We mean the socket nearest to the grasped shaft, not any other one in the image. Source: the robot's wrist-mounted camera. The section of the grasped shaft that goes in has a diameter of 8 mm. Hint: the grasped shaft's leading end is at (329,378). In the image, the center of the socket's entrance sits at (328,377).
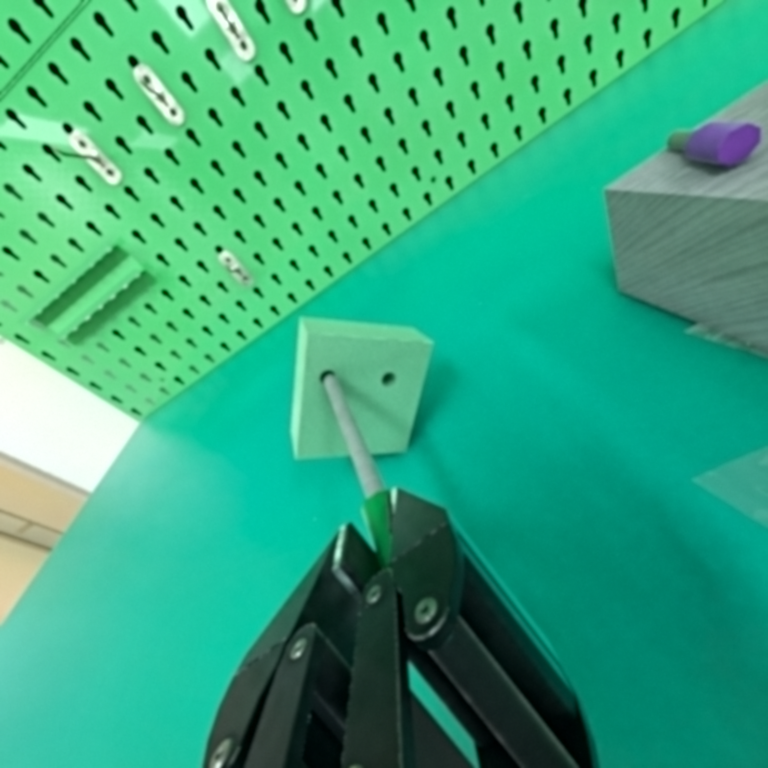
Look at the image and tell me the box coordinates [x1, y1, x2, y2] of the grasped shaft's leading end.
[324, 373, 334, 382]

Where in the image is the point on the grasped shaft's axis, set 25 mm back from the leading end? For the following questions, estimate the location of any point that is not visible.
(339,401)

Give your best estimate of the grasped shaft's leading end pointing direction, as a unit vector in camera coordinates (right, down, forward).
[-0.34, -0.52, 0.78]

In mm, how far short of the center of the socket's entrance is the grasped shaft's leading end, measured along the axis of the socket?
4.8 mm

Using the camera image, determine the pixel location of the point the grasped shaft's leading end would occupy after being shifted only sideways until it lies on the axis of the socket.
(329,381)

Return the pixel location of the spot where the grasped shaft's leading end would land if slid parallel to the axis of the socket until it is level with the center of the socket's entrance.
(328,375)

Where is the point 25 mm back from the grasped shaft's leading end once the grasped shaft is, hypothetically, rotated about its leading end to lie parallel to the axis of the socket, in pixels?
(338,397)

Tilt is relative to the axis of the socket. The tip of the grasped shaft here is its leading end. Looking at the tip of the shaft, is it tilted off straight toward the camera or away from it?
Toward

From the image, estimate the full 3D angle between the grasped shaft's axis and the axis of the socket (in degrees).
6 degrees
